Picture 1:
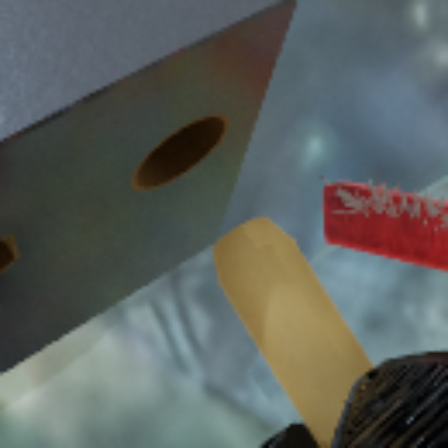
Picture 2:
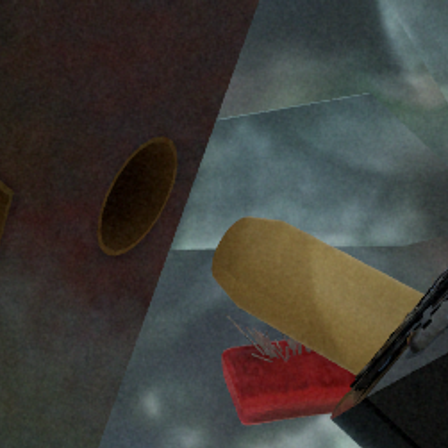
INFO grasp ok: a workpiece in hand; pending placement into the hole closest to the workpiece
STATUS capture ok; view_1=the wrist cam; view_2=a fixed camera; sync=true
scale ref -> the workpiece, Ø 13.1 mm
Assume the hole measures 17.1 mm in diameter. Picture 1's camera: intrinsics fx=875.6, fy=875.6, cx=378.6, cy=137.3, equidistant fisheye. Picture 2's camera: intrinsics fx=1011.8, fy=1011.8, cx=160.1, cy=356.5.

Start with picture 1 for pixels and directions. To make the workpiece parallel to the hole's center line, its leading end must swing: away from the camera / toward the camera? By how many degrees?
5 degrees toward
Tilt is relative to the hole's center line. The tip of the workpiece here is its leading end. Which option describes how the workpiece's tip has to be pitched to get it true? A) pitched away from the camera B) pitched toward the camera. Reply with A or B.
B
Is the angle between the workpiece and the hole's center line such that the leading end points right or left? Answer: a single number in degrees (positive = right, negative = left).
+6
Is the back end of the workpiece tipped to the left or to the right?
left
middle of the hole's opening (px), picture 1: (181, 153)
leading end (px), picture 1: (241, 236)
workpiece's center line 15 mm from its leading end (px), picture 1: (291, 318)
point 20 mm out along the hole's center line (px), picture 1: (254, 252)
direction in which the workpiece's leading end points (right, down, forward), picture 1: [-0.54, -0.78, 0.32]
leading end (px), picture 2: (234, 249)
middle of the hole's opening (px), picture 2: (138, 197)
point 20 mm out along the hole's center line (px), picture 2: (255, 261)
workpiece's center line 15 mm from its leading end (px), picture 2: (325, 299)
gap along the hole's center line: 16.7 mm
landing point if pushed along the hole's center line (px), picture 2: (138, 196)
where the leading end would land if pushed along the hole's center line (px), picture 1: (179, 153)
